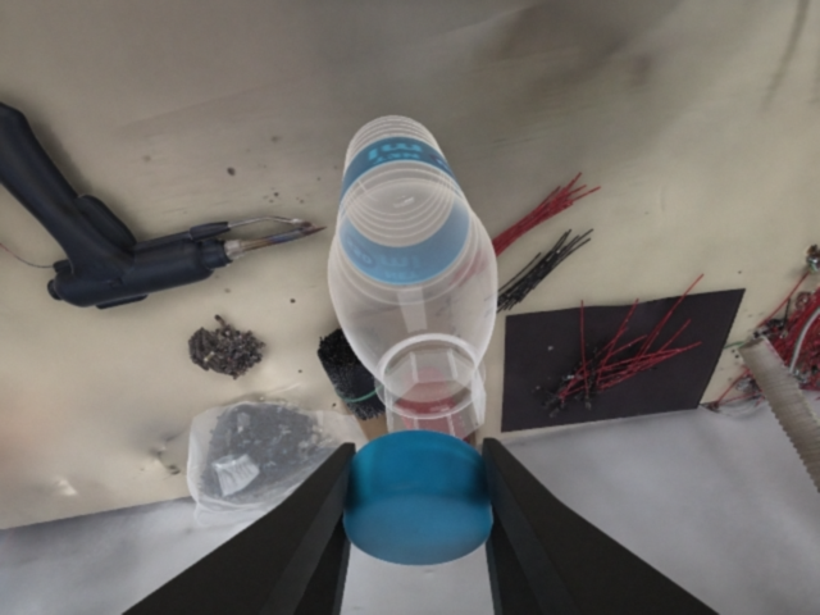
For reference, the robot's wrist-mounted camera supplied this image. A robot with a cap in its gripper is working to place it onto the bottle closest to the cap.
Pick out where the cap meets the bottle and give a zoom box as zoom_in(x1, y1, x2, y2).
zoom_in(290, 300, 580, 590)
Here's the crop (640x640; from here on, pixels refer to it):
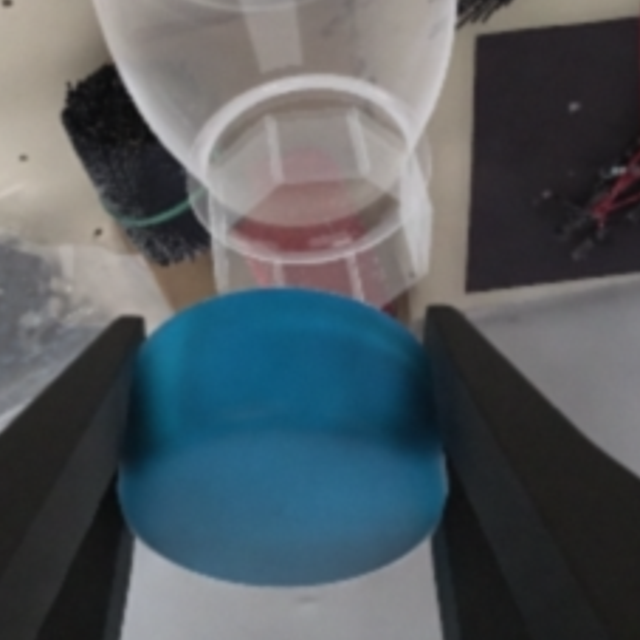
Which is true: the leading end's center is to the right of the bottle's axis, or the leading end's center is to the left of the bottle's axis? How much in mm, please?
left, 6.6 mm
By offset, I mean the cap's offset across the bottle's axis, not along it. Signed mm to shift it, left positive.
-6.6 mm
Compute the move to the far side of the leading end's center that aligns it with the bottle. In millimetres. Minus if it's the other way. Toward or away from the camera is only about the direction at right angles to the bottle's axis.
-5.4
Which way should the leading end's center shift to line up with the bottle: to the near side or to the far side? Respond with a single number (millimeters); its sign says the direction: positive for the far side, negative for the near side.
-5.4
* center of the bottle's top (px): (322,252)
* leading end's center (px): (281,384)
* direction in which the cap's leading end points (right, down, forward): [0.01, -0.58, 0.82]
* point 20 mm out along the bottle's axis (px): (348,405)
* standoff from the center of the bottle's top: 12.7 mm
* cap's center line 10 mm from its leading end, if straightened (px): (290,471)
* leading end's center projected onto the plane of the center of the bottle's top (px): (271,291)
